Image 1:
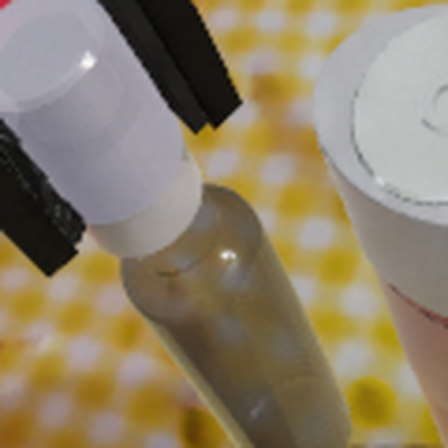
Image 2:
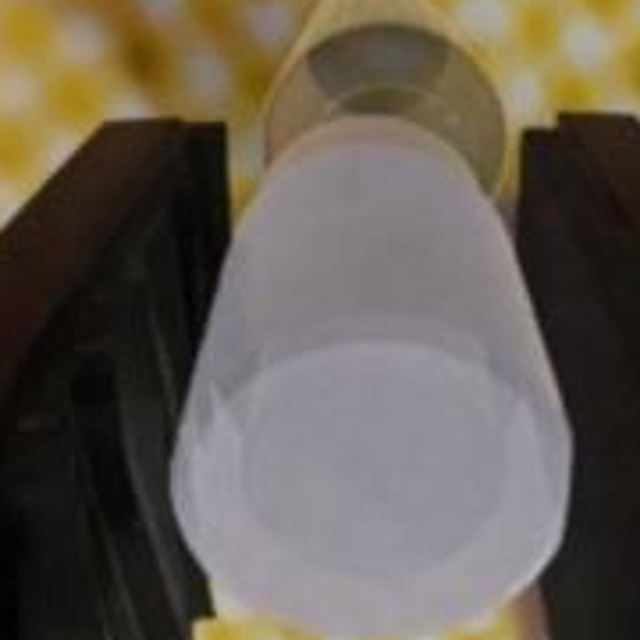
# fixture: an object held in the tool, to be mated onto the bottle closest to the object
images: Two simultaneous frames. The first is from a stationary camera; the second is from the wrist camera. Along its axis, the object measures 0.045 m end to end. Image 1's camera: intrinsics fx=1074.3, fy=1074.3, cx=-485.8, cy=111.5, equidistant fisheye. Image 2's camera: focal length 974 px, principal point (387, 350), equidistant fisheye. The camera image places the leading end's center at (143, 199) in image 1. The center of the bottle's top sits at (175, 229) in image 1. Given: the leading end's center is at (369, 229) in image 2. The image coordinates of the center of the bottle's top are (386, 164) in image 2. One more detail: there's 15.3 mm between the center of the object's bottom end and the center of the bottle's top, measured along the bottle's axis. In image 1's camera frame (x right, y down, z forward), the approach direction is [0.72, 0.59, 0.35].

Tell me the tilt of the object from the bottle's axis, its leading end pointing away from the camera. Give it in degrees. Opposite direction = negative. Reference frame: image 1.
2.4
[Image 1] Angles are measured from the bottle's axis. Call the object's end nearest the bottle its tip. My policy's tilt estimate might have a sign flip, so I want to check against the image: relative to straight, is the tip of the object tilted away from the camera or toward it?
The tip is tilted away from the camera.
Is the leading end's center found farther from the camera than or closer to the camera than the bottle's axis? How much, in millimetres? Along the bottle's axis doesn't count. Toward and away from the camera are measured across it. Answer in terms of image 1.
2.7 mm closer
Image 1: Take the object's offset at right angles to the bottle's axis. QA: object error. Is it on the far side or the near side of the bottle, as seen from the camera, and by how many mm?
Near side, 2.7 mm
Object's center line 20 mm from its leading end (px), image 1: (99, 135)
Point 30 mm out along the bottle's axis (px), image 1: (112, 135)
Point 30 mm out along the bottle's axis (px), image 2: (394, 256)
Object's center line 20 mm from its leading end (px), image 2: (371, 319)
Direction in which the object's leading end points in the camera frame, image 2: [-0.02, -0.47, 0.88]
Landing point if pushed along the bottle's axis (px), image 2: (368, 185)
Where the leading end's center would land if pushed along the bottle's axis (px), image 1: (173, 244)
